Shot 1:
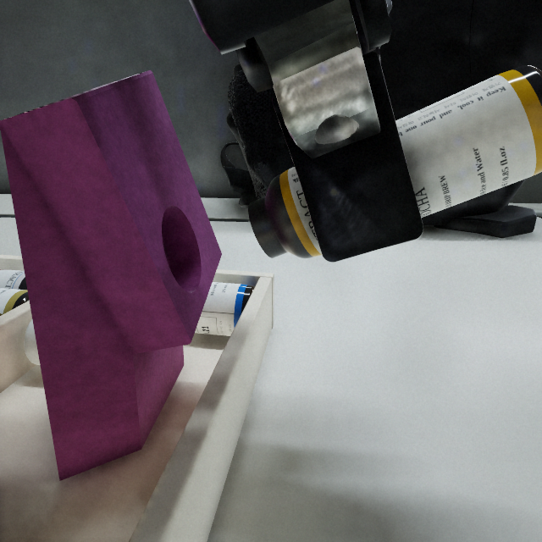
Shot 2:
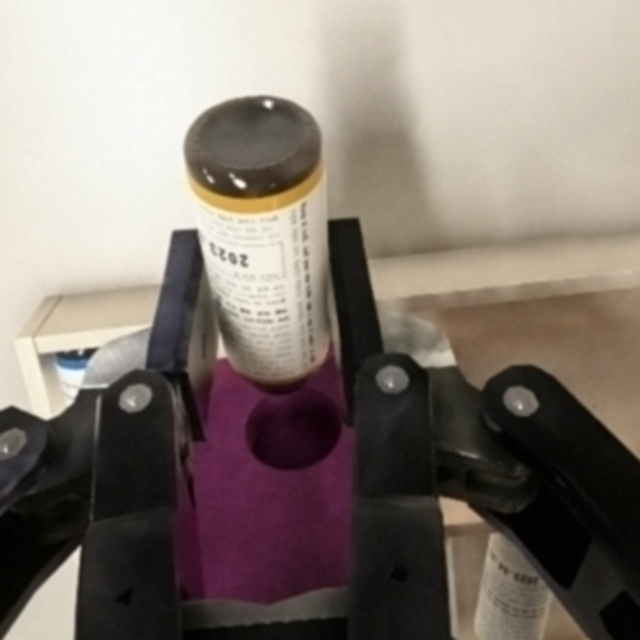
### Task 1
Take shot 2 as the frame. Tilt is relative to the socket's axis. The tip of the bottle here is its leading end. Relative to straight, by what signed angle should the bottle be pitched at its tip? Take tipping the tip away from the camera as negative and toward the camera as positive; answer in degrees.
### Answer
+10.6°
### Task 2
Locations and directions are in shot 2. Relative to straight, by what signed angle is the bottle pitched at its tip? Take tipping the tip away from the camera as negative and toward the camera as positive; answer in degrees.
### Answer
-10.6°
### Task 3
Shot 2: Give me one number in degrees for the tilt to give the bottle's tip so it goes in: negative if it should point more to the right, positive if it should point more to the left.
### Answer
-2.4°
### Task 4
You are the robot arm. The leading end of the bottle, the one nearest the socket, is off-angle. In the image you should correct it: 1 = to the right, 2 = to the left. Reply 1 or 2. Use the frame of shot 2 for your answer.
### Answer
1
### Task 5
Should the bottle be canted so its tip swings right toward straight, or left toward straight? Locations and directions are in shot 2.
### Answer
Right
